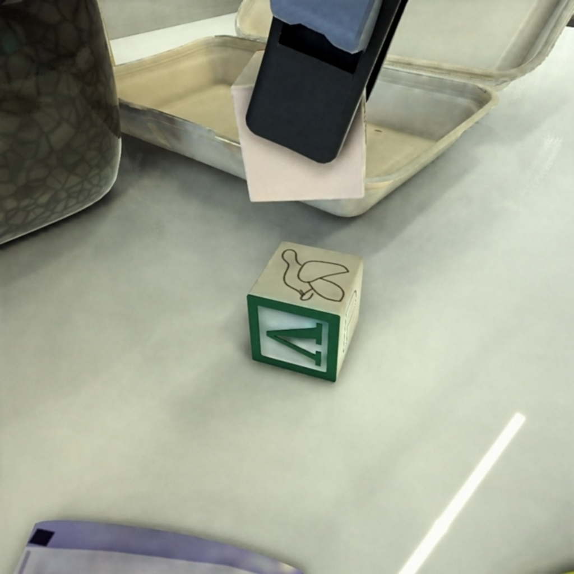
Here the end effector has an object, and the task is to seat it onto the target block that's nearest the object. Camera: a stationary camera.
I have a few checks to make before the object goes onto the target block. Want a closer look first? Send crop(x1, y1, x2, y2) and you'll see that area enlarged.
crop(200, 90, 510, 400)
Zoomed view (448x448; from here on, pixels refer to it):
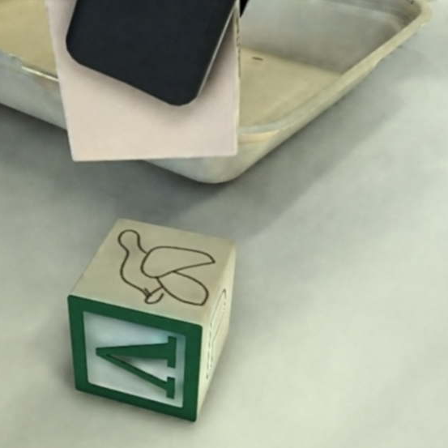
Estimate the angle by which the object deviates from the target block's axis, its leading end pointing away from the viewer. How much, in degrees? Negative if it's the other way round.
-1
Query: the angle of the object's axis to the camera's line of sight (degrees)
64°
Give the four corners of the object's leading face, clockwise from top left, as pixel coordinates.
(100, 90), (240, 82), (237, 157), (72, 163)
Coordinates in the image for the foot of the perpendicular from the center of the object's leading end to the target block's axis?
(157, 120)
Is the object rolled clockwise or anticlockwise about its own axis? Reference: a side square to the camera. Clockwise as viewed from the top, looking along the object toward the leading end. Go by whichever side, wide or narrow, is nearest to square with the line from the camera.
clockwise
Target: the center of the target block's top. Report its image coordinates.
(156, 266)
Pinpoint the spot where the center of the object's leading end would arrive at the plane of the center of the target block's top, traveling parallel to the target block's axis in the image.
(159, 266)
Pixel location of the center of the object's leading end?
(161, 120)
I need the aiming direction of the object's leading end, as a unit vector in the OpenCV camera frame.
[0.12, 0.78, 0.62]
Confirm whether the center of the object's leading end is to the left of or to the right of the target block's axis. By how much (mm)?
right, 0.8 mm
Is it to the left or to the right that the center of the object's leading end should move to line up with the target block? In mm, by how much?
left, 0.8 mm
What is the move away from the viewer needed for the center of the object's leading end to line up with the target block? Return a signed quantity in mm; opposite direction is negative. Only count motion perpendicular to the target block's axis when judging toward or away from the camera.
0.0
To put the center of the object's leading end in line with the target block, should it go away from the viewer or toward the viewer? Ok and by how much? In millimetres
0.0 mm
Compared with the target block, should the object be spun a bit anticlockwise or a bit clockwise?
clockwise
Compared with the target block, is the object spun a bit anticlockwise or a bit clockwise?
anticlockwise
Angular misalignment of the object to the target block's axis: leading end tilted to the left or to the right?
right
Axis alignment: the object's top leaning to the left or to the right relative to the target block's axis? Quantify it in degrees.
left, 6°
